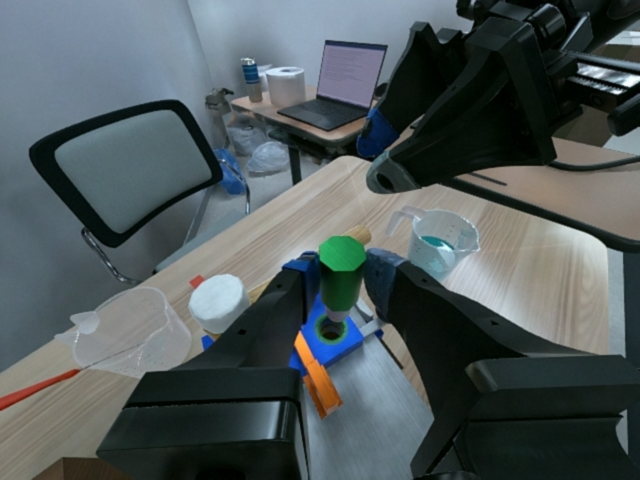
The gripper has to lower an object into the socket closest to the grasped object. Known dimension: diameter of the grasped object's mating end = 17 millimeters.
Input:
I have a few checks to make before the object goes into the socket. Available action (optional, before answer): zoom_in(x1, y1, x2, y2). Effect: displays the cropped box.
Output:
zoom_in(270, 250, 400, 380)
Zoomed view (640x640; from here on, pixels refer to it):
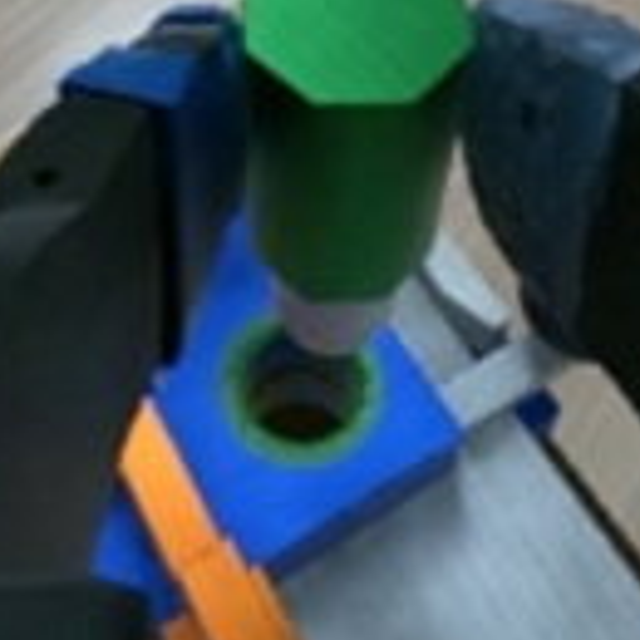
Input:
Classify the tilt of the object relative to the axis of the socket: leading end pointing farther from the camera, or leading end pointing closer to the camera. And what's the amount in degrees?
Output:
1° farther
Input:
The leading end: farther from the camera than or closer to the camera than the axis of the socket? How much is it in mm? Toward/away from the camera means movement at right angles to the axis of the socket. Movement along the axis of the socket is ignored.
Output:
3.2 mm closer
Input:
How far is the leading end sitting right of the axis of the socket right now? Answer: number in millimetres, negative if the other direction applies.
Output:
4.5
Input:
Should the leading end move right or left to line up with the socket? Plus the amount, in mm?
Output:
4.5 mm left
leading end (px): (332, 305)
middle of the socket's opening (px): (300, 381)
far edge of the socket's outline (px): (302, 323)
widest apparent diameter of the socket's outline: 124 px
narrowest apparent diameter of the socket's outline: 119 px
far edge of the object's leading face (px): (333, 255)
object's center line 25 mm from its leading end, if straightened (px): (337, 209)
